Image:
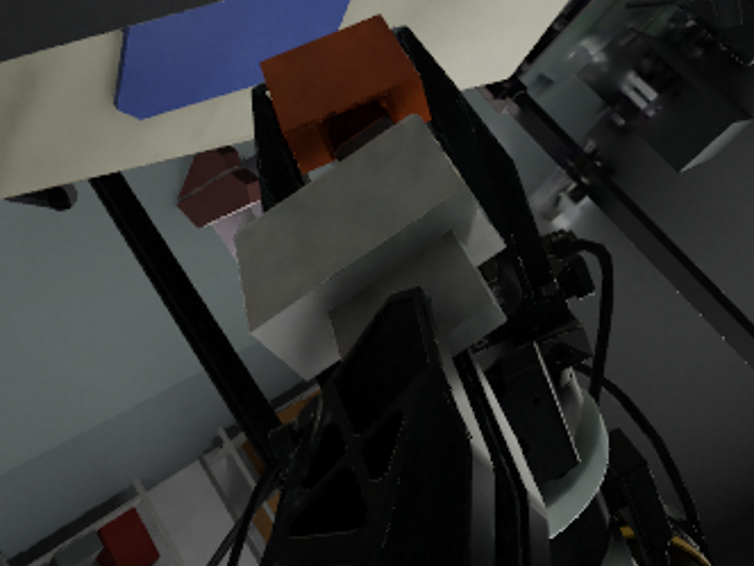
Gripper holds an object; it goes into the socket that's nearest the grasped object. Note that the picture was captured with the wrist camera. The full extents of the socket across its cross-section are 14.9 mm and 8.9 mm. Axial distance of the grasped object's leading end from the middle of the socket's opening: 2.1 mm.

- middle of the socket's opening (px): (360, 125)
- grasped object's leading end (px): (365, 138)
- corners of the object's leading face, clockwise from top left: (334, 145), (381, 113), (396, 132), (350, 163)
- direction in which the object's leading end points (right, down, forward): [-0.30, -0.47, 0.83]
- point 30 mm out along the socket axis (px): (402, 220)
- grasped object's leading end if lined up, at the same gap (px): (363, 131)
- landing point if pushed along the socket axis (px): (363, 133)
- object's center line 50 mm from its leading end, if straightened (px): (446, 319)
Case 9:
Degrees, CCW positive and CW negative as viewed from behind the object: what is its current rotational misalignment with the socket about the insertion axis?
14°
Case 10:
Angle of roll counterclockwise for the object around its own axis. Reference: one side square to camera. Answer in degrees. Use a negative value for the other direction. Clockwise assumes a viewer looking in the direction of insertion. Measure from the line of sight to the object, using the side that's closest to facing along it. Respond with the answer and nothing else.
10
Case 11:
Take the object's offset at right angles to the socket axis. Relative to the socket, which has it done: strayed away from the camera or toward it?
away
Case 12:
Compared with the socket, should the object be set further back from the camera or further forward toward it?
Further forward
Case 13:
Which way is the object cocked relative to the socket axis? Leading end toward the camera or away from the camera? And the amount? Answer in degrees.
away, 7°
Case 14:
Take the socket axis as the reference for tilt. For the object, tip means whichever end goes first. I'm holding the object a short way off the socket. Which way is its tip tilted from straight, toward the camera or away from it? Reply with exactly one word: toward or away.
away
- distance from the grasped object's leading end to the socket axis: 2 mm
